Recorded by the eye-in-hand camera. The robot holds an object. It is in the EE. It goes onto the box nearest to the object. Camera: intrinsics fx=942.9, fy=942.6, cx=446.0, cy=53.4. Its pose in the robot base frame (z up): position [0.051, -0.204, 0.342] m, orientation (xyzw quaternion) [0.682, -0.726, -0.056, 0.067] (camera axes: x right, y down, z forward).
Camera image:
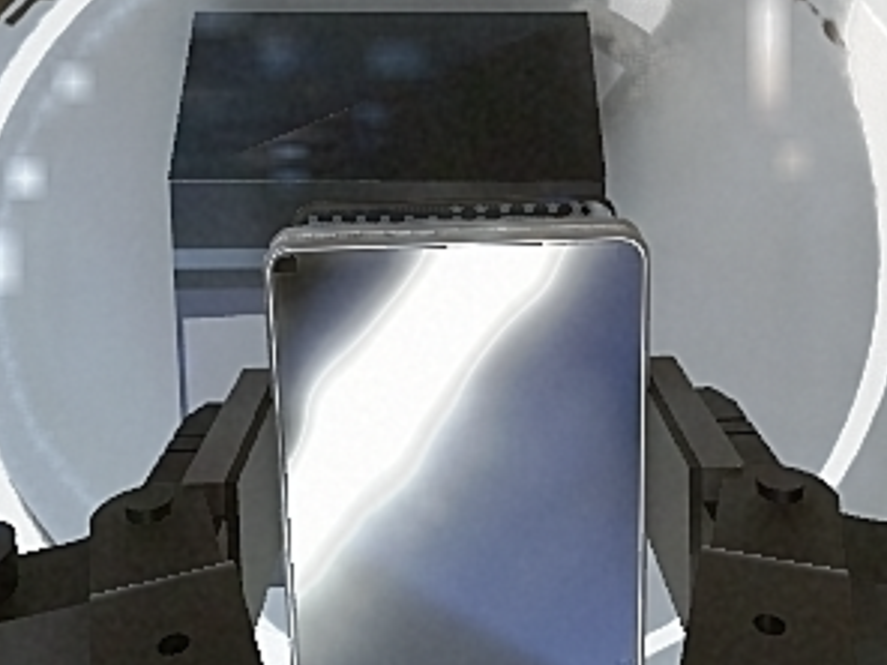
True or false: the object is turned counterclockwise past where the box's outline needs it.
True
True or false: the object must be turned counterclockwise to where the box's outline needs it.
False
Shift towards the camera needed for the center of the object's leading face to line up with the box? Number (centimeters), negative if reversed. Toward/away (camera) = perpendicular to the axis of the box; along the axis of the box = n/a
-0.79
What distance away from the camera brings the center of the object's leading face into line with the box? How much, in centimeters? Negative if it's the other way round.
0.79
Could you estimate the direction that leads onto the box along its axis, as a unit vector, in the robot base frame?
[0.00, 0.00, -1.00]
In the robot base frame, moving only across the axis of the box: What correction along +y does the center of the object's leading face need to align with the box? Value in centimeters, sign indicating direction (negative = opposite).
1.26
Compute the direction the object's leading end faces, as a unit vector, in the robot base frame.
[0.01, -0.01, -1.00]
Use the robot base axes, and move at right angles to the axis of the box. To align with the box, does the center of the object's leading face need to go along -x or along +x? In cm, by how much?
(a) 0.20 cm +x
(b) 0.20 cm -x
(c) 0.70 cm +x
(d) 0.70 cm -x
d
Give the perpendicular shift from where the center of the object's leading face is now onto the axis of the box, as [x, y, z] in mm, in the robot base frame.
[-7.0, 12.6, 0.0]
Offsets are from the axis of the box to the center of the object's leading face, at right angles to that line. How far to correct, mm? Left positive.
12.0 mm
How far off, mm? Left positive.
-12.0 mm
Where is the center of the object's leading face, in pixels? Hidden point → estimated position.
[459, 411]
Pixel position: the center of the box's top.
[390, 389]
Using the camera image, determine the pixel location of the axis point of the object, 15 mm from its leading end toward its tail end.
[462, 469]
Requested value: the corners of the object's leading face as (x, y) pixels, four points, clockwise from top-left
[290, 200], [616, 190], [614, 604], [316, 614]
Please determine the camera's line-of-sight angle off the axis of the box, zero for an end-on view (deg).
30
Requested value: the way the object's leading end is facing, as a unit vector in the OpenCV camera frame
[-0.01, -0.19, 0.98]
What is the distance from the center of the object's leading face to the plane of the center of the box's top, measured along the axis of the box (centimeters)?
2.09
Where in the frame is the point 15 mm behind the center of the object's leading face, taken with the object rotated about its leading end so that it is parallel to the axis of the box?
[463, 468]
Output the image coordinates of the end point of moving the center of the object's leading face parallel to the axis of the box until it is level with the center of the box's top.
[456, 349]
